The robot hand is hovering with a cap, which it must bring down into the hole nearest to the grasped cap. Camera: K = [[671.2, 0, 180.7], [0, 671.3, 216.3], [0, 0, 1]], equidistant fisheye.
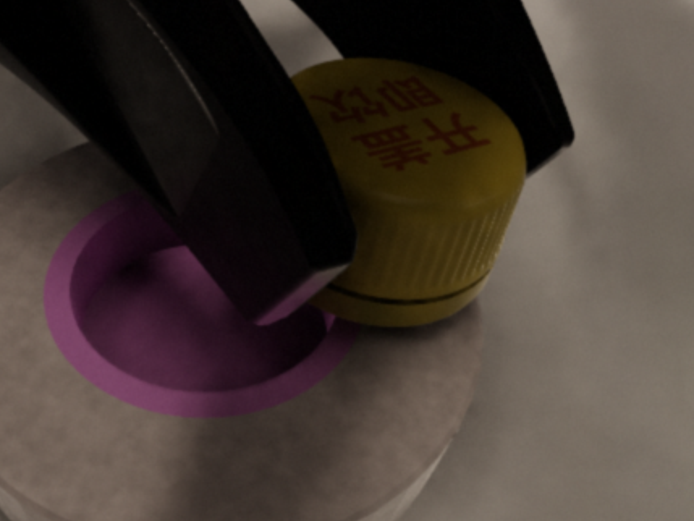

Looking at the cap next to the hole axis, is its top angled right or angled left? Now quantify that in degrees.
Right, 1 degree

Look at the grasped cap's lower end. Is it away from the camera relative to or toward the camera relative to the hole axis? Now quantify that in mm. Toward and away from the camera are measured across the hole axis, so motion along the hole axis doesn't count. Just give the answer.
Away, 8.3 mm

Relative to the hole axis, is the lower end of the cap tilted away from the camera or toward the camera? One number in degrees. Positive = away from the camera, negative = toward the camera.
0
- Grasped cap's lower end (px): (374,231)
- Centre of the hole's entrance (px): (204,278)
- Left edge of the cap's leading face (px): (253,214)
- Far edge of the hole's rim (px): (226,193)
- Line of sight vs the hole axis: 43 degrees
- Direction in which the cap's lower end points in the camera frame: [0.00, 0.74, 0.67]
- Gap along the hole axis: 3.7 mm
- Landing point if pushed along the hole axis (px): (369,252)
